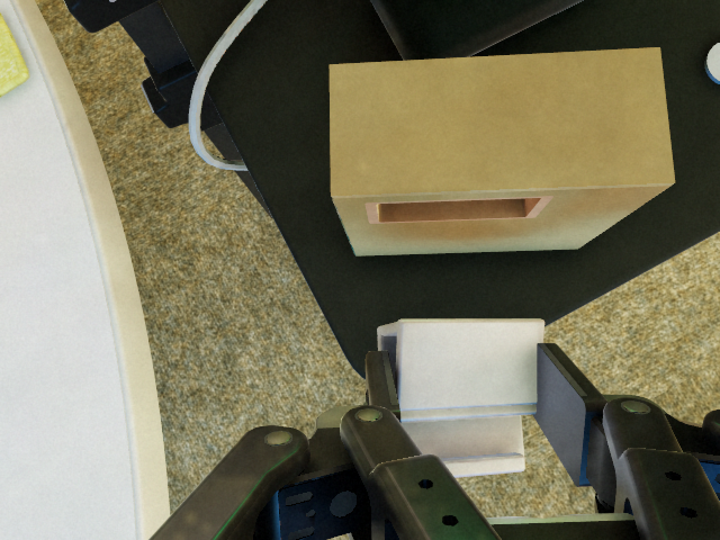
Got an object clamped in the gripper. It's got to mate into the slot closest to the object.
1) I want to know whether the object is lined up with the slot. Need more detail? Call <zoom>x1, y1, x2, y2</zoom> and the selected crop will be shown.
<zoom>300, 120, 710, 530</zoom>
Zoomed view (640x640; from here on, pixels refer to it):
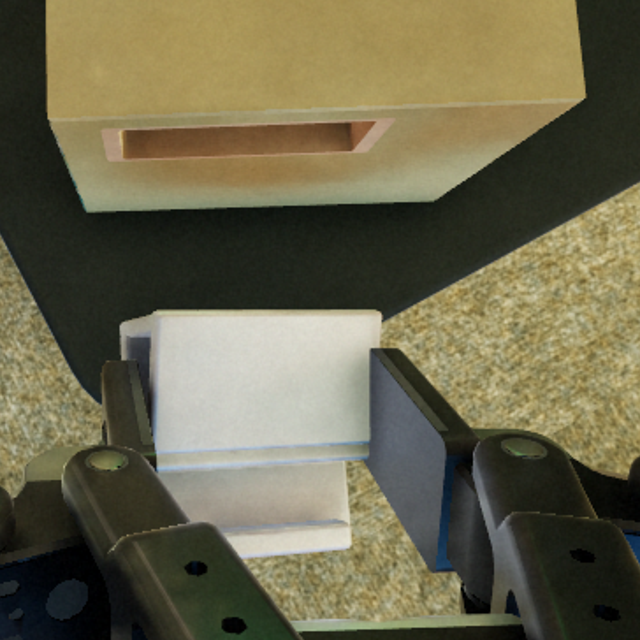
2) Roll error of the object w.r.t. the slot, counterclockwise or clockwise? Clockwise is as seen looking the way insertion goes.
clockwise
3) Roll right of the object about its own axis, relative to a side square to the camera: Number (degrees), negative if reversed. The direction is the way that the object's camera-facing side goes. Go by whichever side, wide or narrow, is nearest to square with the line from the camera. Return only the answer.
27
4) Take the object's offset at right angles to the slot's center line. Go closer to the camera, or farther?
Closer.
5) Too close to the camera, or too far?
Too far.
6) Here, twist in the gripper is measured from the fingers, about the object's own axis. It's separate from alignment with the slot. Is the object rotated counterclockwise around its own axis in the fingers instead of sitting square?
no
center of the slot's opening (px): [241, 141]
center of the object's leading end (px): [248, 314]
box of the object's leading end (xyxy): [118, 308, 383, 319]
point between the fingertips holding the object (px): [247, 398]
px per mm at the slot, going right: 5.6
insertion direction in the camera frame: [-0.02, -0.99, 0.17]
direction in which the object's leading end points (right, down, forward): [-0.03, -0.98, 0.17]
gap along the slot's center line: 31.0 mm
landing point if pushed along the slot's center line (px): [240, 146]
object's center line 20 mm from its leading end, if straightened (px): [253, 427]
